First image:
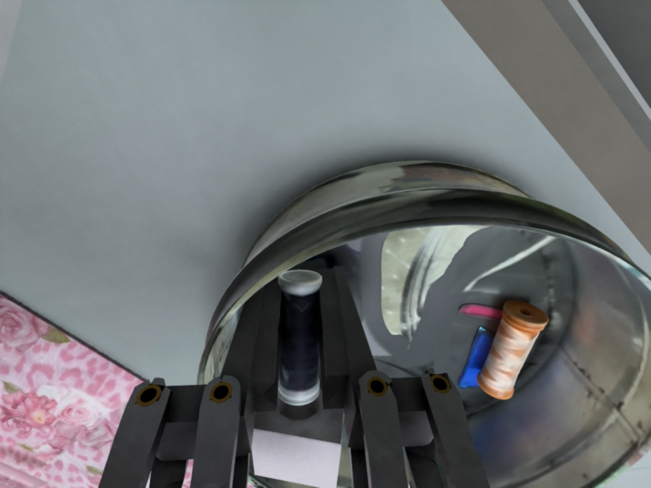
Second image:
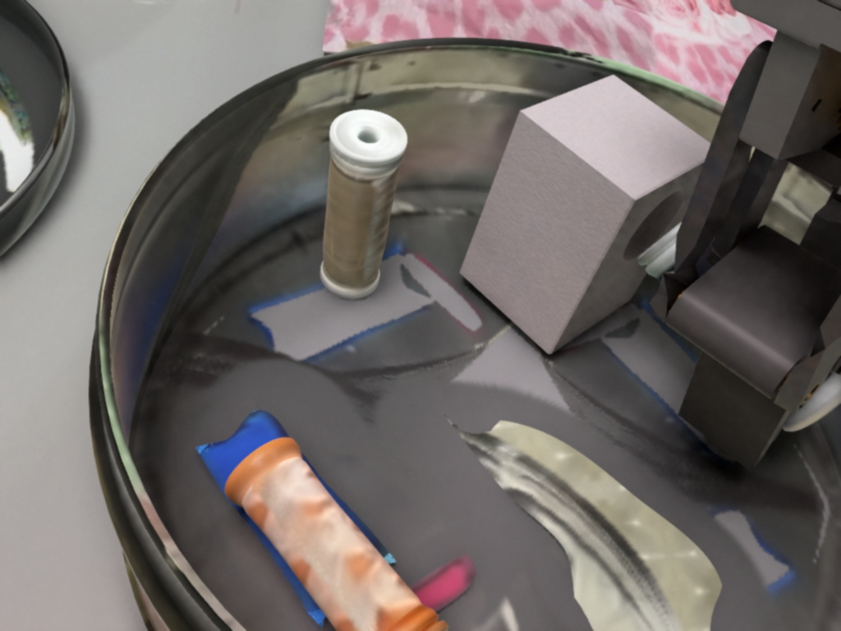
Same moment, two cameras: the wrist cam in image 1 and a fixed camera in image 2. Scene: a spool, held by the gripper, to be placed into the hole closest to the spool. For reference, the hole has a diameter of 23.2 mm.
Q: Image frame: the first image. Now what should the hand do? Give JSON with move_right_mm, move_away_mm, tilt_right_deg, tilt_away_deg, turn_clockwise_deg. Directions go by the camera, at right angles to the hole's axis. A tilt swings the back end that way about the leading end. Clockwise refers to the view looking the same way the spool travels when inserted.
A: {"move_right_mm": 0.1, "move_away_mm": 0.1, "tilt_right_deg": 0, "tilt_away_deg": -16, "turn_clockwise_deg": 0}
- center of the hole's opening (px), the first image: [298, 396]
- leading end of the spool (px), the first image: [298, 391]
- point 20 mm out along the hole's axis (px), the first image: [299, 368]
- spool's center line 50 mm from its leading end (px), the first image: [300, 293]
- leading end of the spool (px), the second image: [666, 235]
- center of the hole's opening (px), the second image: [653, 226]
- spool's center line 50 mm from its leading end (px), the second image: [795, 383]
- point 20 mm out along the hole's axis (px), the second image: [714, 273]
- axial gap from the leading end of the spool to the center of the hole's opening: 4.1 mm
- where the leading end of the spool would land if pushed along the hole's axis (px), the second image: [654, 225]
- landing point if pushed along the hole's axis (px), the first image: [298, 396]

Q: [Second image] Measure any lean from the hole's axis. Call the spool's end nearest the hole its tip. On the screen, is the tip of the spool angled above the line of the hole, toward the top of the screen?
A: Yes

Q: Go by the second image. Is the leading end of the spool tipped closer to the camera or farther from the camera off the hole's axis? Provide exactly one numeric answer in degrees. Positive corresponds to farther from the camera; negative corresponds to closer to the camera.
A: -12

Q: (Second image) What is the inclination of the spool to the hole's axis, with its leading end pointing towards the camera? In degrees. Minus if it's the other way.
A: 12
